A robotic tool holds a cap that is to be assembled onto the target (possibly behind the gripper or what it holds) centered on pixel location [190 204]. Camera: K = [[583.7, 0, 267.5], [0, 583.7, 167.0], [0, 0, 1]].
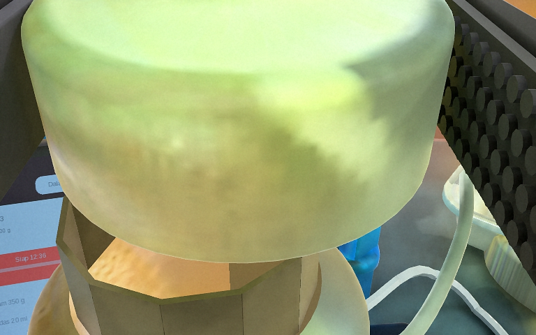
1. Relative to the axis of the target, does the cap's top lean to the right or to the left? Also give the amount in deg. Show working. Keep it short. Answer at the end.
Lower end at [243, 136]
20 mm back along its center line: [241, 30]
If it were straight, that would be at [240, 30]
The difference has a component of 0.7 px to the right
At about 6.29 px/mm, that's 0.7 / 6.29 = 0.1 mm
Its top leans asin(0.1 / 20) = 0° that way
Answer: 0°

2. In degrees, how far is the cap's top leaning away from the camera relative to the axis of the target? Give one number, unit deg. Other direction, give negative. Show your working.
If it were straight, the cap would be seen about 57° from end-on
It's seen about 57° from end-on
Its top leans 57 - 57 = 0°
Answer: 0

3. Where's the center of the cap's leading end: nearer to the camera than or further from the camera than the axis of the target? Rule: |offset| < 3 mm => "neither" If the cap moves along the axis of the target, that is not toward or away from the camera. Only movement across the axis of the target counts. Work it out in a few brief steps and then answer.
Lower end at [243, 136], target at [190, 204]
Gap along the axis ≈ 25.9 mm
Pushed straight on, it lands at [246, 243]
Its miss has a component of 43.4 px nearer to the camera
Scale that way ≈ 3.08 px/mm
Offset = 43.4 / 3.08 = 14.1 mm
Answer: nearer

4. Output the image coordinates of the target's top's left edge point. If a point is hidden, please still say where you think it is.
[56, 213]

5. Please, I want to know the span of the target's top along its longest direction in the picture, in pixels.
264 px

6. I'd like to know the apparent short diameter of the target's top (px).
165 px

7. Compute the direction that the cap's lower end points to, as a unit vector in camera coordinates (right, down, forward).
[-0.01, 0.81, 0.59]
